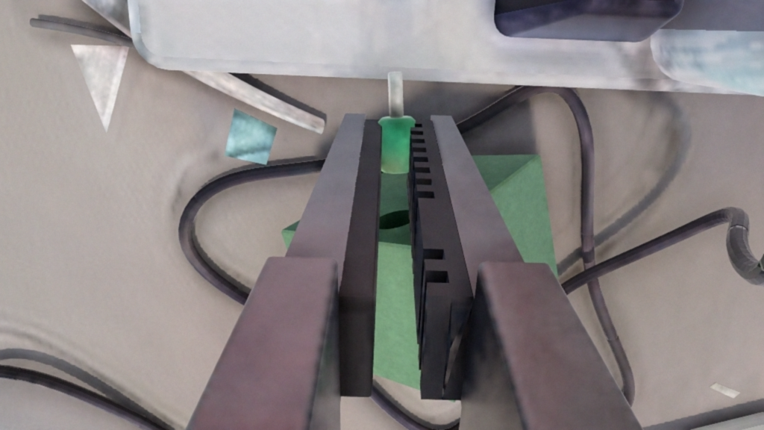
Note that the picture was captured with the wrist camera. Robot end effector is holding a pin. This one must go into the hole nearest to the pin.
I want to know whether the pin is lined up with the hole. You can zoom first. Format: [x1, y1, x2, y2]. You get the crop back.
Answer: [290, 20, 510, 240]
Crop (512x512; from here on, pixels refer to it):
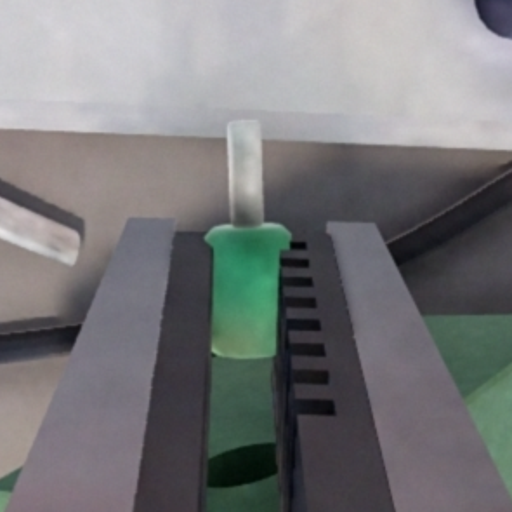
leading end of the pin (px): (251, 350)
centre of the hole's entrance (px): (244, 464)
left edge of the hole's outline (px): (191, 477)
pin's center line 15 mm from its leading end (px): (244, 144)
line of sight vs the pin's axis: 78°
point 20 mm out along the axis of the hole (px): (184, 221)
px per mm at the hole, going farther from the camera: 4.4
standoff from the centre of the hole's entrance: 10.0 mm
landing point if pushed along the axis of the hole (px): (280, 471)
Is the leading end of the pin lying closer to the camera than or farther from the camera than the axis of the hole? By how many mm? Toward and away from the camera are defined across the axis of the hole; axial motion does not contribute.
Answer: closer, 3.3 mm
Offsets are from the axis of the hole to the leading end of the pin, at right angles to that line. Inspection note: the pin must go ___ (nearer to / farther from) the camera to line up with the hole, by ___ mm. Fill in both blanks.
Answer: Farther from, 3.3 mm
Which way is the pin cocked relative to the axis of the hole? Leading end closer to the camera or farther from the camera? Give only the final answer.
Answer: closer
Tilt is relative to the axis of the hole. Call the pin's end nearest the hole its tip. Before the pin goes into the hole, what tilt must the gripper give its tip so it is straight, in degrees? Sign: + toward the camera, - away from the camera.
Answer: -3°
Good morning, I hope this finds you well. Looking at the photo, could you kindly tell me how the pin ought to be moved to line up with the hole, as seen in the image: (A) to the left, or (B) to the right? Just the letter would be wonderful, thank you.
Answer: A
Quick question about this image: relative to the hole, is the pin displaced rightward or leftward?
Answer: It's displaced rightward.
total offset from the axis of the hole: 4.2 mm
